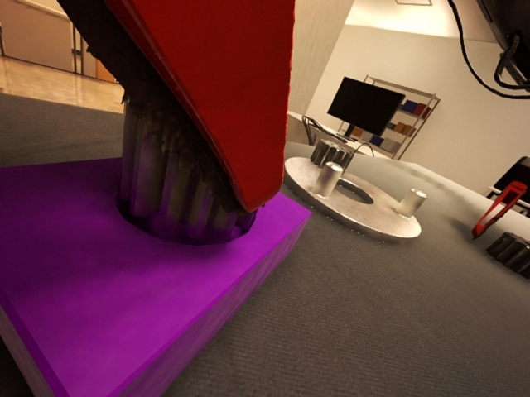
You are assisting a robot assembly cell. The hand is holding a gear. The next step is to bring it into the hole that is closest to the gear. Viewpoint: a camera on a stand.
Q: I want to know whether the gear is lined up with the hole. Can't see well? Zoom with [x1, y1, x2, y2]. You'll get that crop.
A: [0, 50, 300, 350]
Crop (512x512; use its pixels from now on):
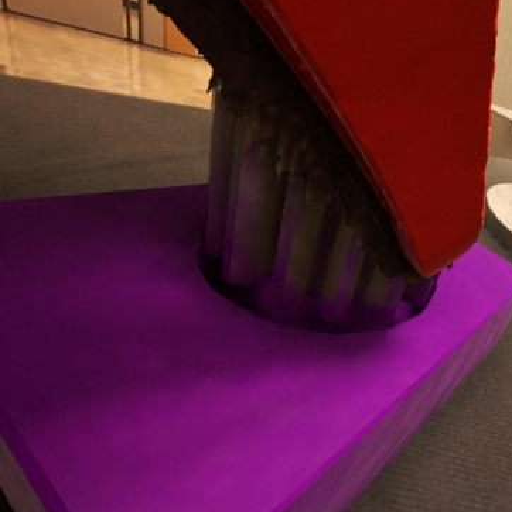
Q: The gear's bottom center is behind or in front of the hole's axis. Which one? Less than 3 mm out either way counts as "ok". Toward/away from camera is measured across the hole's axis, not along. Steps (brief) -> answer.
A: Bottom at [333, 248], hole at [329, 253]
Gap along the axis ≈ 2.5 mm
Pushed straight in, it lands at [331, 259]
Its miss has a component of 5.6 px toward the viewer
Scale that way ≈ 2.69 px/mm
Offset = 5.6 / 2.69 = 2.1 mm
So: ok
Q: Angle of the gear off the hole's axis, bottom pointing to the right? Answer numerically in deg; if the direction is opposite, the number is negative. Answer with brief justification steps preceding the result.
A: Bottom at [333, 248]
10 mm back along its center line: [345, 204]
If it were straight, that would be at [344, 204]
The difference has a component of 0.3 px to the right
At about 5.69 px/mm, that's 0.3 / 5.69 = 0.1 mm
Its rear end leans asin(0.1 / 10) = 1° that way, so its bottom points to the left
So: -1
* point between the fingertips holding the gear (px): [350, 200]
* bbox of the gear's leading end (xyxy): [206, 197, 434, 324]
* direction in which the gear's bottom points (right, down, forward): [-0.35, 0.82, 0.45]
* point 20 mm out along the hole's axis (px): [351, 161]
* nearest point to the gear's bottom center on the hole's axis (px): [332, 242]
